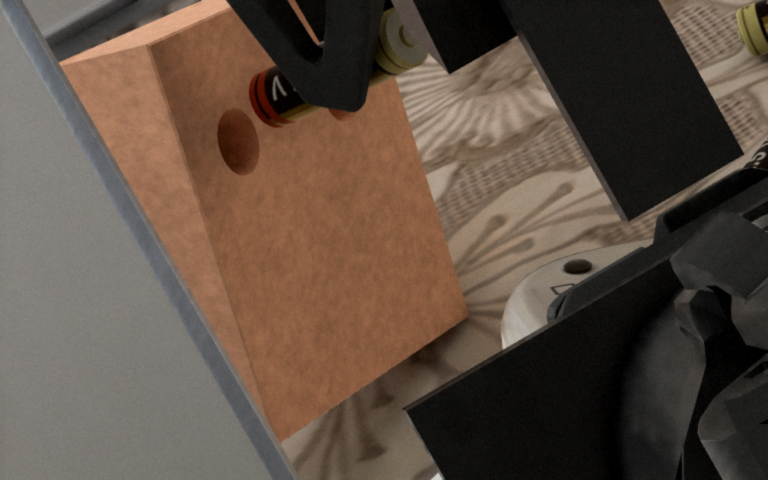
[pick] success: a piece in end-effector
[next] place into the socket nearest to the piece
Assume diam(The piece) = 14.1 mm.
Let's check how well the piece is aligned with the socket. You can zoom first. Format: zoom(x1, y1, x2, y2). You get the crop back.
zoom(170, 0, 500, 330)
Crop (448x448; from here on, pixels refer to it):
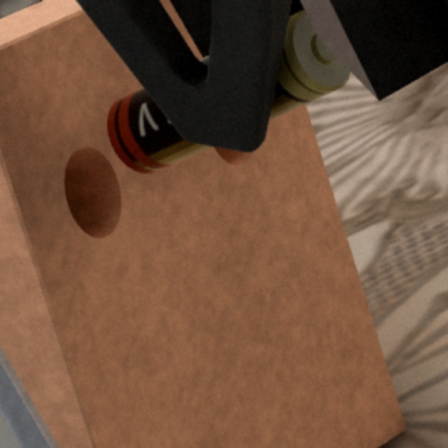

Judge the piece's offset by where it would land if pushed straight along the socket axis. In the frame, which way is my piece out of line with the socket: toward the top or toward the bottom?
top

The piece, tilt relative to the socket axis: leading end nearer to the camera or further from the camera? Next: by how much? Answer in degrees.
12° further

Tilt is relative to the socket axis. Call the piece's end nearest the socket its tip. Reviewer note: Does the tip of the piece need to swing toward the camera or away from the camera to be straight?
The tip needs to swing 12° toward the camera.

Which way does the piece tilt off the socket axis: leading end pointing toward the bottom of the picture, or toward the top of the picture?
Down
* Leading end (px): [136, 135]
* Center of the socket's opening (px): [93, 192]
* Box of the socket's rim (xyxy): [64, 146, 121, 238]
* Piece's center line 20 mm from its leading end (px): [210, 101]
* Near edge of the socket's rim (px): [66, 198]
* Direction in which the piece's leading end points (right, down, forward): [-0.65, 0.26, 0.71]
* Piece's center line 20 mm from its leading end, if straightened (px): [230, 114]
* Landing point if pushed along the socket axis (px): [83, 147]
